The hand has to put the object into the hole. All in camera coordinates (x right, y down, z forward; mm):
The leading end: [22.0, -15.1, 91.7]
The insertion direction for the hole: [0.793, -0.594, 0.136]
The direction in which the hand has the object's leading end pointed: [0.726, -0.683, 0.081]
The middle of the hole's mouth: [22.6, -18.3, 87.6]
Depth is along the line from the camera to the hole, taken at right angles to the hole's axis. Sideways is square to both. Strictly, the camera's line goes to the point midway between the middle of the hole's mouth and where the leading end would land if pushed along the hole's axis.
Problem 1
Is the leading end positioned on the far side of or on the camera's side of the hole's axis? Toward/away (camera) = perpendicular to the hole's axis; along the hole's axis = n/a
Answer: Far side
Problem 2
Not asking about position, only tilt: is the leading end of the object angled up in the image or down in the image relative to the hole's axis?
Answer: Up
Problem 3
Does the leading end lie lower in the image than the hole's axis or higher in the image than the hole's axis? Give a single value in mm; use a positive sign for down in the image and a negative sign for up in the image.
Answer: 2.2
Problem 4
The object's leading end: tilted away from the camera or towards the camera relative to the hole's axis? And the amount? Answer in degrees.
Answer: Towards, 3 degrees
